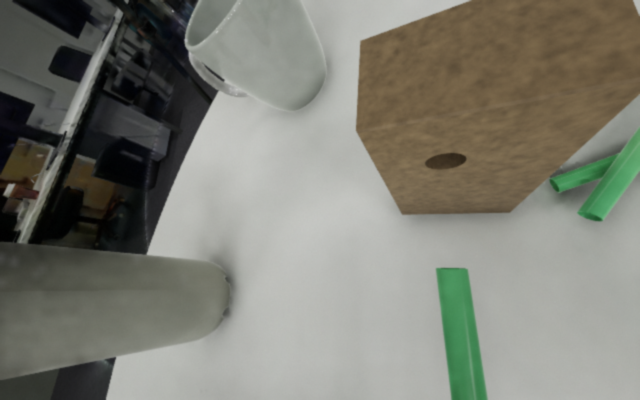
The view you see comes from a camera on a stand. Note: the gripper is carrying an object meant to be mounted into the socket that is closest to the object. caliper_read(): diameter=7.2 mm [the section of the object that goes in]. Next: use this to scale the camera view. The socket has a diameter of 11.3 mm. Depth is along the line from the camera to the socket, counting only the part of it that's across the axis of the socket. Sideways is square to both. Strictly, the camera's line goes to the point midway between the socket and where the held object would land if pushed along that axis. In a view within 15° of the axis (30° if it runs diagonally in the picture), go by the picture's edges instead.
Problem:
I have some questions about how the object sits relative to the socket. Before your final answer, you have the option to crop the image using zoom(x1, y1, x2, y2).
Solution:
zoom(270, 90, 580, 400)
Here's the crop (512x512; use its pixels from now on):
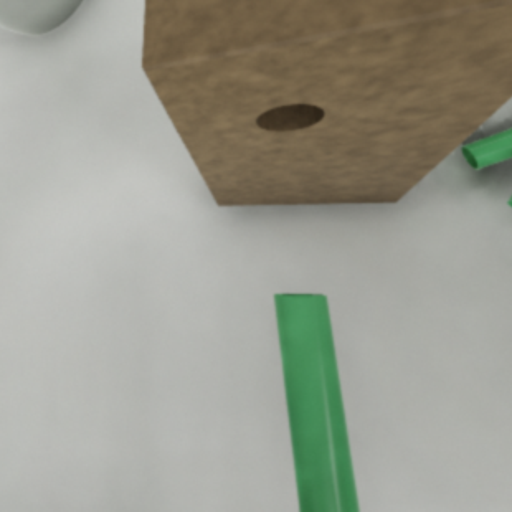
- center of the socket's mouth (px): (289, 118)
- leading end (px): (299, 294)
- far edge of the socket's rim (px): (289, 130)
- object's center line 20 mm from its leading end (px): (319, 442)
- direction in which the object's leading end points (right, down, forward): [0.00, -0.97, 0.25]
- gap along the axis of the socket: 32.0 mm
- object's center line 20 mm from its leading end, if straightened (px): (310, 444)
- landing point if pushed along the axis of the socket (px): (285, 107)
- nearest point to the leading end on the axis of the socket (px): (302, 296)

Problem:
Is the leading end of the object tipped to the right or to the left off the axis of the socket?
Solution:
left

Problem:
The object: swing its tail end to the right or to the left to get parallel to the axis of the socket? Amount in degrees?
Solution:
left, 3°

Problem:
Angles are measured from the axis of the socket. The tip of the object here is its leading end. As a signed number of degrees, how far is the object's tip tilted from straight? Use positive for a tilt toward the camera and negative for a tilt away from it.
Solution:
+4°

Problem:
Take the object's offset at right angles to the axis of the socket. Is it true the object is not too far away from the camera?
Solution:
Yes
